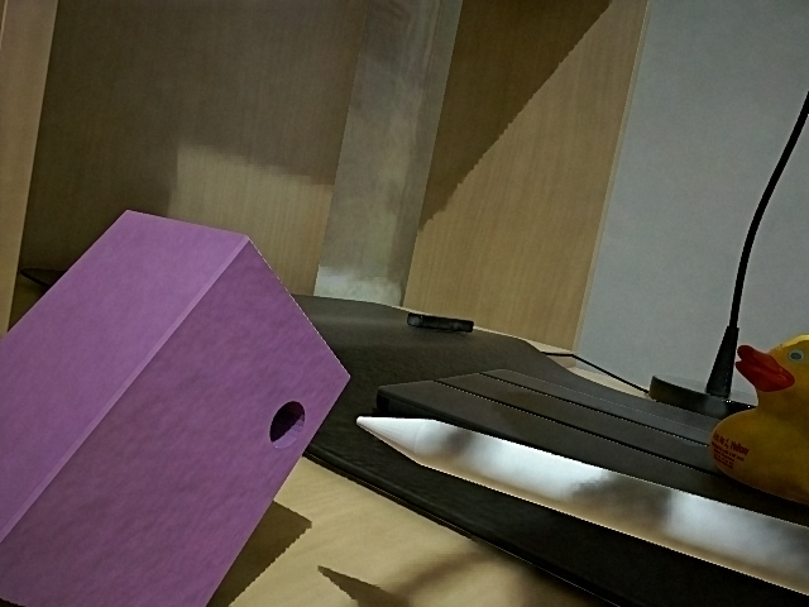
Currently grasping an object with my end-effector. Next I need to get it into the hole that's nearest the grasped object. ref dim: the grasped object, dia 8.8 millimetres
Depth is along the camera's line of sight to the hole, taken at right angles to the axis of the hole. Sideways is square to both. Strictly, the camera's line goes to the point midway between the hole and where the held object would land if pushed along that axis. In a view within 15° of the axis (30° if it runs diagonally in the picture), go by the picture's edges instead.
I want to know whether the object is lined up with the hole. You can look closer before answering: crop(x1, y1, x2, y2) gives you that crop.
crop(230, 280, 480, 530)
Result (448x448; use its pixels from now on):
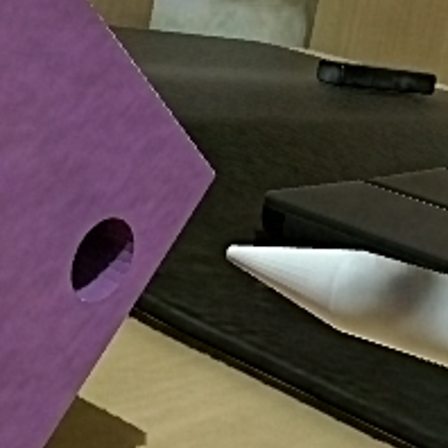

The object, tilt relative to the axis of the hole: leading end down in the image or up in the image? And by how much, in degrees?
Down, 3 degrees

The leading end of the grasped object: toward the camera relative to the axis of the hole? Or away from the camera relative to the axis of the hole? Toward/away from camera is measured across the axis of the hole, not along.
Away

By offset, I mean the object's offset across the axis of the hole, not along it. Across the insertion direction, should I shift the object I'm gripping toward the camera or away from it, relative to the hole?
I should shift it toward the camera.

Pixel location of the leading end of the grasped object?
[228, 252]

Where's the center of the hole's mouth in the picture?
[103, 259]

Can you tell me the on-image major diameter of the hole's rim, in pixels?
90 px

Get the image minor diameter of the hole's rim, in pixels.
55 px

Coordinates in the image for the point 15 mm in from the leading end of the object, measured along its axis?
[336, 285]

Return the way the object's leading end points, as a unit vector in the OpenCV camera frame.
[-0.83, -0.14, 0.54]

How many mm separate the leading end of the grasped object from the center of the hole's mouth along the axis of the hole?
15.6 mm

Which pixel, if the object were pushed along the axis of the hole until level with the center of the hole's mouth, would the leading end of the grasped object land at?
[132, 213]

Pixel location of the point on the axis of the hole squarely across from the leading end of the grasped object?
[200, 302]
